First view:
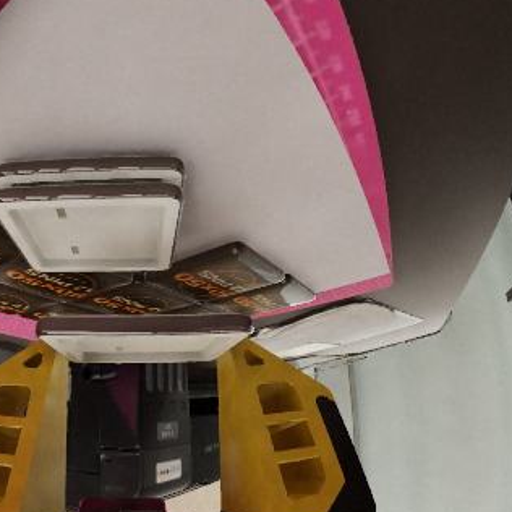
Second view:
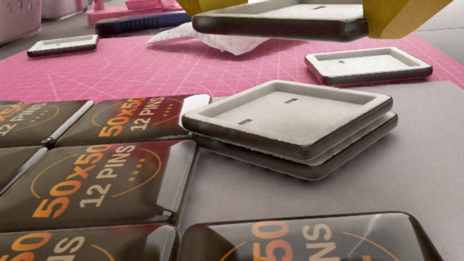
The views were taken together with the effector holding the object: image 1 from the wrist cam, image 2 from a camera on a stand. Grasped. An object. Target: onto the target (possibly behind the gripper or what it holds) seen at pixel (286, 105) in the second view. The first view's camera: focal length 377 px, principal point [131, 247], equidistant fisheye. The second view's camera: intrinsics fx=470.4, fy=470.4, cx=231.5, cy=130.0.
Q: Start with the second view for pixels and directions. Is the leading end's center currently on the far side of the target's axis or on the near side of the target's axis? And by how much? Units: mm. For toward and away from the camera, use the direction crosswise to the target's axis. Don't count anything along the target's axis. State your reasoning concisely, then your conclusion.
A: The second view: leading end at [317, 26], target at [286, 105]
The first view: leading end at [143, 330], target at [93, 242]
Let g be the gap along the axis, d the offset away from the second view's camera, and s the offset to the right in the second view
s ≈ 9.8 mm
In the second view it looks 21.0 mm out along the axis: 0.95 g + 0.31 d - 0.01 s = 21.0
In the first view it looks 15.0 mm across the axis (right is positive): -0.69 d + 0.73 s = 15.0
Solving: g = 25.9 mm, d = -11.4 mm
=> near side, 11.4 mm

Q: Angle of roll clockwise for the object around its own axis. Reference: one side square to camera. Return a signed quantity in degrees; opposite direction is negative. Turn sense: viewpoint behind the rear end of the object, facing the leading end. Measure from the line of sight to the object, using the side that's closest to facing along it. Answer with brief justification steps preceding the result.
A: Across its leading end, its midline runs from [252, 23] to [399, 30]
Square to the camera, that would run from [233, 32] to [407, 20]
So it's rolled about 34° clockwise
=> 34
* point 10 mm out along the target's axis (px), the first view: [91, 274]
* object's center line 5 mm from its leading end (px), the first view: [143, 348]
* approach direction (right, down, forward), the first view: [-0.01, -0.91, 0.42]
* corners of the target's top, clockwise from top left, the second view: [174, 115], [273, 77], [398, 94], [307, 149]
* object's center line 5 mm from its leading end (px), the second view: [316, 7]
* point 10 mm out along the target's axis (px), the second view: [285, 74]
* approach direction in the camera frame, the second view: [0.09, 0.93, 0.35]
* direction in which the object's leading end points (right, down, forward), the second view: [0.09, 0.93, 0.35]
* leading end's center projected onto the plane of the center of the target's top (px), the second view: [319, 116]
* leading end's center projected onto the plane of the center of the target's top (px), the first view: [141, 247]
